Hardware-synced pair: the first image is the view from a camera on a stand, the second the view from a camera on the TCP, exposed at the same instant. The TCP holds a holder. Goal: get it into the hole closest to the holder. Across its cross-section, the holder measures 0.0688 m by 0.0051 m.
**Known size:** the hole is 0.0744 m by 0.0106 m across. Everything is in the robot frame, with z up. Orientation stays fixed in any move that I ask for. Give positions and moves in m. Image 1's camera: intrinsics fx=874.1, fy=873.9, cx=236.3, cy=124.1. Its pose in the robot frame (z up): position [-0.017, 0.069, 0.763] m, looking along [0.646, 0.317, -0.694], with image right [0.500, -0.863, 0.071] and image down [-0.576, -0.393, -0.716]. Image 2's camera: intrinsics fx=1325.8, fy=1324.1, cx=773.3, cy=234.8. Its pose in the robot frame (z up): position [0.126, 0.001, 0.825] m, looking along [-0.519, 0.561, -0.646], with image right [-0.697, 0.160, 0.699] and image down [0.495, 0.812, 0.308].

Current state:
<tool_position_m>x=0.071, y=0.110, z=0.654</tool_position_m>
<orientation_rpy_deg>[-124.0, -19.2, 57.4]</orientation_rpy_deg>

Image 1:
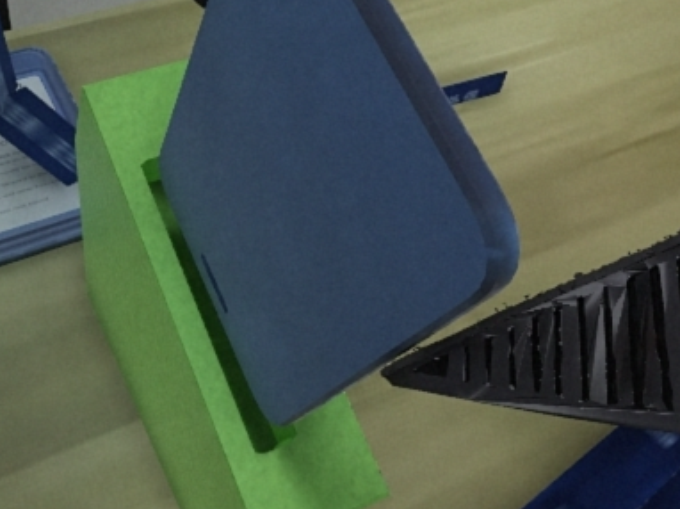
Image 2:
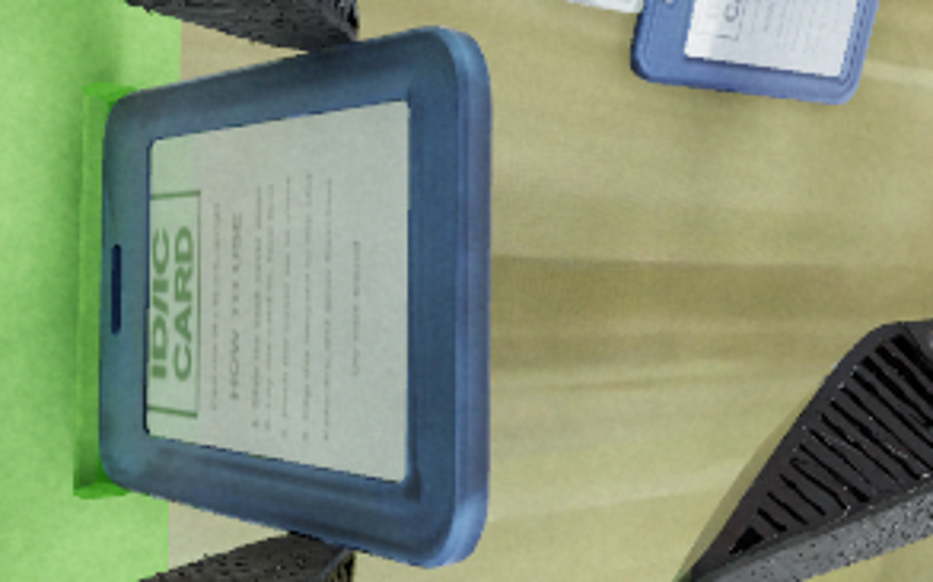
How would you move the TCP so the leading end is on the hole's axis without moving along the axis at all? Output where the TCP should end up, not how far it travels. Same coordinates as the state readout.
x=0.071, y=0.110, z=0.654
